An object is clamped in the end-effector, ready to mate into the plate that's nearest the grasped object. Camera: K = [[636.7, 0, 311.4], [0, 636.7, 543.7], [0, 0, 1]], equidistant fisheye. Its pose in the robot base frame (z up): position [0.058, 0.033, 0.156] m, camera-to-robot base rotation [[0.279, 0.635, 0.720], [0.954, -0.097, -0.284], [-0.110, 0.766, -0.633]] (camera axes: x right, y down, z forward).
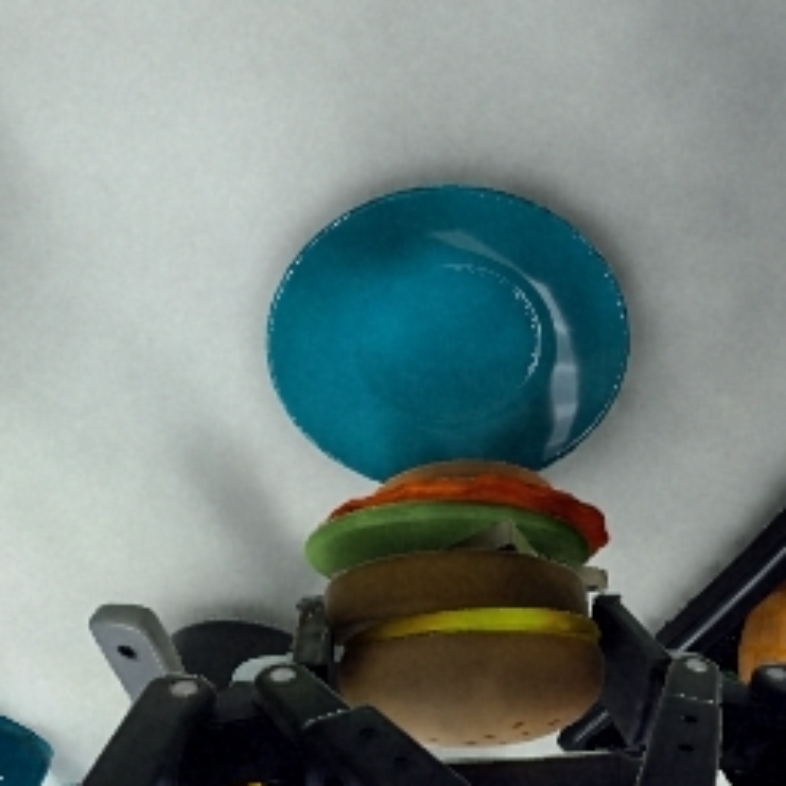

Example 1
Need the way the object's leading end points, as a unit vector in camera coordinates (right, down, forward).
[0.03, -0.94, 0.34]
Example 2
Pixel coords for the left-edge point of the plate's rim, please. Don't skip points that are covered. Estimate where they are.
[279, 381]
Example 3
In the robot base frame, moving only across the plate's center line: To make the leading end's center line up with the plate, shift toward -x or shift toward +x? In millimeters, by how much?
-x, 29.5 mm
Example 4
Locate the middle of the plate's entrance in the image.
[449, 363]
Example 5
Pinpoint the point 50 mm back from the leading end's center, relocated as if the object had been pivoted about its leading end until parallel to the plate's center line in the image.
[470, 657]
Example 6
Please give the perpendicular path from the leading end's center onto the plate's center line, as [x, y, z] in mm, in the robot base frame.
[-29.5, 1.3, 0.0]
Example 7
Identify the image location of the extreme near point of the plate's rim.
[428, 198]
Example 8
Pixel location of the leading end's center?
[462, 497]
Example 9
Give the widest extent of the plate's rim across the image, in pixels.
344 px
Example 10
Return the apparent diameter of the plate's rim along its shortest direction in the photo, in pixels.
287 px
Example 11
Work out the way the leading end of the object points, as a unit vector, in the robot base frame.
[-0.34, 0.03, -0.94]
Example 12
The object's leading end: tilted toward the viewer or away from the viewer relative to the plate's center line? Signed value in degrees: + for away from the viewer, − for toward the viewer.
-20
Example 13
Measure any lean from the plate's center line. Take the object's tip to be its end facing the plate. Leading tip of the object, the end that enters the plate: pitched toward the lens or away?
Toward the lens
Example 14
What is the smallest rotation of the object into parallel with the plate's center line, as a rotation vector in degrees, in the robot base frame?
[-2, -20, 0]
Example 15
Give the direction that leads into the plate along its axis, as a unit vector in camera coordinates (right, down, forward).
[0.11, -0.77, 0.63]
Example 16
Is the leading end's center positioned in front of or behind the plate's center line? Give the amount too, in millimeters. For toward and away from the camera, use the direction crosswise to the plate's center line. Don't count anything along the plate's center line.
behind, 29.5 mm
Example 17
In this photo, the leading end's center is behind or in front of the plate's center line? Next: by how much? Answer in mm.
behind, 29.5 mm
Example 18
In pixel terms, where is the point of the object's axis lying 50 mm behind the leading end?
[469, 681]
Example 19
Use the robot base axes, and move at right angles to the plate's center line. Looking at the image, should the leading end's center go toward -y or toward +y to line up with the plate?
+y
